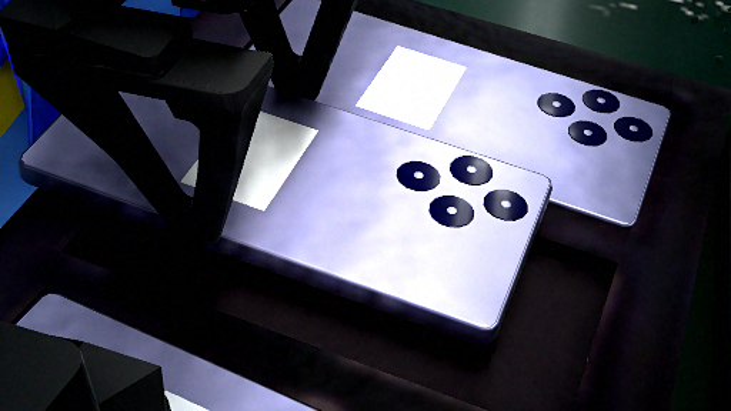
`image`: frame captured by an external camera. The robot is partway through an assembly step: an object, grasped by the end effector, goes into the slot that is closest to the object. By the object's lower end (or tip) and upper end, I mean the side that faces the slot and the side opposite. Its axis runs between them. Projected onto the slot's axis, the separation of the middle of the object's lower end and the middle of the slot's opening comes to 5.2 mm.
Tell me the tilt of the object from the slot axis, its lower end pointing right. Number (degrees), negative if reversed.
-0.5
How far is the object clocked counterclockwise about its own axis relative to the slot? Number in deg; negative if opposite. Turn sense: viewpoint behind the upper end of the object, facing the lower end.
0.7
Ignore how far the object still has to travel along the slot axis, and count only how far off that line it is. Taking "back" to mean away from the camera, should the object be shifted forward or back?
forward
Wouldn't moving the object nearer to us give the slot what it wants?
Yes
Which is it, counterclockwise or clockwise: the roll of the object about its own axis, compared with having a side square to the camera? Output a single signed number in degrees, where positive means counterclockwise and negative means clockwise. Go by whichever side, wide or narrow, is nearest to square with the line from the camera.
-20.5
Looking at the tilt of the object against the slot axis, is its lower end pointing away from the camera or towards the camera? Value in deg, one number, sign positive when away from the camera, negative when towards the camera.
0.5
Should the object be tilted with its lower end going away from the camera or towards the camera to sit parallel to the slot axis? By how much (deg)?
towards, 0.5°
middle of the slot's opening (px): [347, 257]
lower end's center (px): [290, 188]
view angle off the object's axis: 47.3°
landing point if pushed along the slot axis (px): [290, 200]
